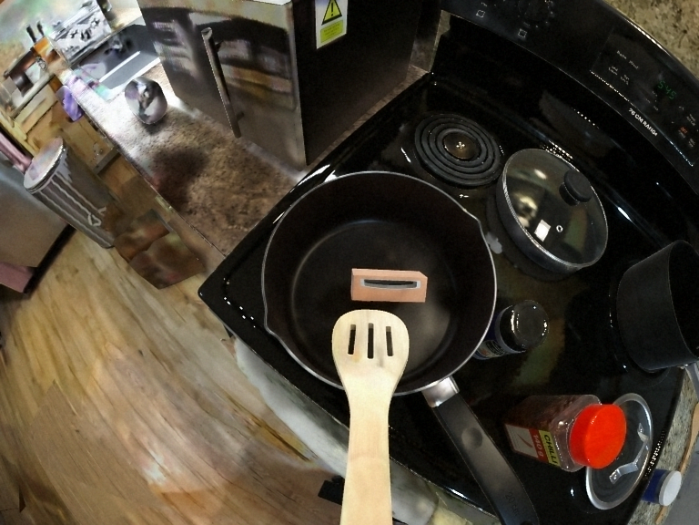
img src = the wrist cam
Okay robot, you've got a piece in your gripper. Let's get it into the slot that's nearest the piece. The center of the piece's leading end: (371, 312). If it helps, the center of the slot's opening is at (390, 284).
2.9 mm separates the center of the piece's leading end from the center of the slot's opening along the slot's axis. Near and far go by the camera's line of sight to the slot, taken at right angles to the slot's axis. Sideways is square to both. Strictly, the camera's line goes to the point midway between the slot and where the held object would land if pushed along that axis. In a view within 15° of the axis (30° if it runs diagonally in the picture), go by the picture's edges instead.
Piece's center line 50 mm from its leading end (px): (370, 345)
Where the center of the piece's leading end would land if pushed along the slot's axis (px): (370, 311)

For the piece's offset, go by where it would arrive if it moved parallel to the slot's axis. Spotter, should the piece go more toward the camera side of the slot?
Yes

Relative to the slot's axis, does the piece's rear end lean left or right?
Left

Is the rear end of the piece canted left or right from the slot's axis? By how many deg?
Left, 10°

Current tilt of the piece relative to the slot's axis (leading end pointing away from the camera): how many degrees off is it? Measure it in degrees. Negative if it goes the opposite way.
-8
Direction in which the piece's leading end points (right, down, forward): [0.07, -0.35, 0.93]
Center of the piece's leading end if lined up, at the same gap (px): (391, 285)
